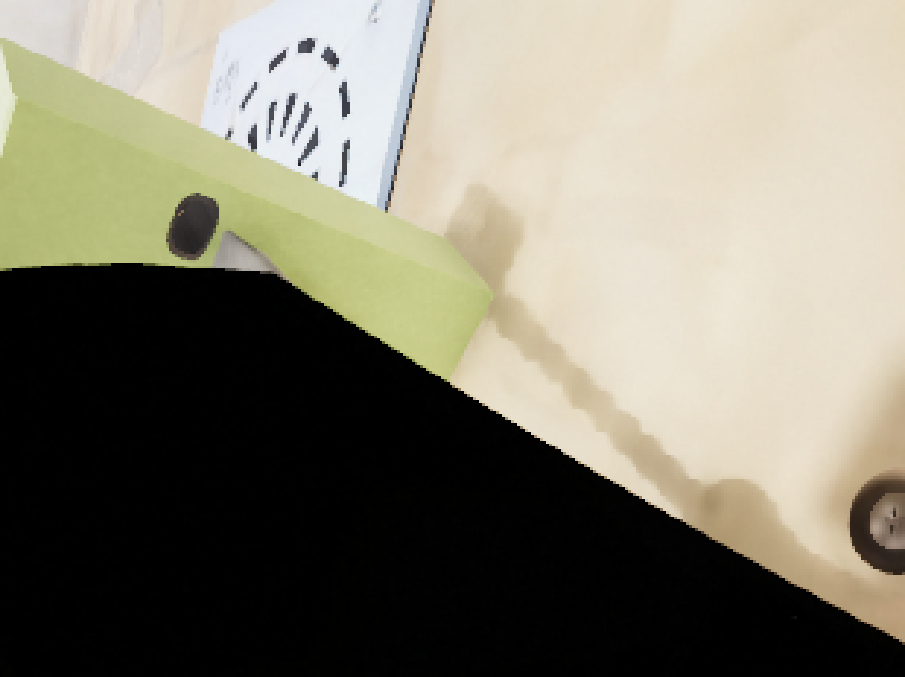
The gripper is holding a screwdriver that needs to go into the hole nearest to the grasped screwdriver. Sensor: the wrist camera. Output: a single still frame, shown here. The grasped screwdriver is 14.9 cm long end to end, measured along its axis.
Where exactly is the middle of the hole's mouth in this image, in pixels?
x=193, y=227
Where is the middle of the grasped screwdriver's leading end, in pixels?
x=220, y=249
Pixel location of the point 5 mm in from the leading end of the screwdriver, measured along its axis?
x=236, y=262
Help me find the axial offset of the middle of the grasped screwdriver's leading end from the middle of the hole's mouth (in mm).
0.3 mm
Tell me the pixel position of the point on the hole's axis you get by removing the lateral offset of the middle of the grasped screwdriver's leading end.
x=193, y=228
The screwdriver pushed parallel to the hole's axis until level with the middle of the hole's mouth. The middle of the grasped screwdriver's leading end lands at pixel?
x=220, y=248
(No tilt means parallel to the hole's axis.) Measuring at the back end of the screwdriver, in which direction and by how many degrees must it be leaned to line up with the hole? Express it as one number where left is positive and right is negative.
+14°
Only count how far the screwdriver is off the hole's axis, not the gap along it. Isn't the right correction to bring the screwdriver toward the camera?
Yes
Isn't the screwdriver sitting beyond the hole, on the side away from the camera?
Yes
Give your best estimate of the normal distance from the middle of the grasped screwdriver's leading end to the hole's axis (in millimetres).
4.9 mm
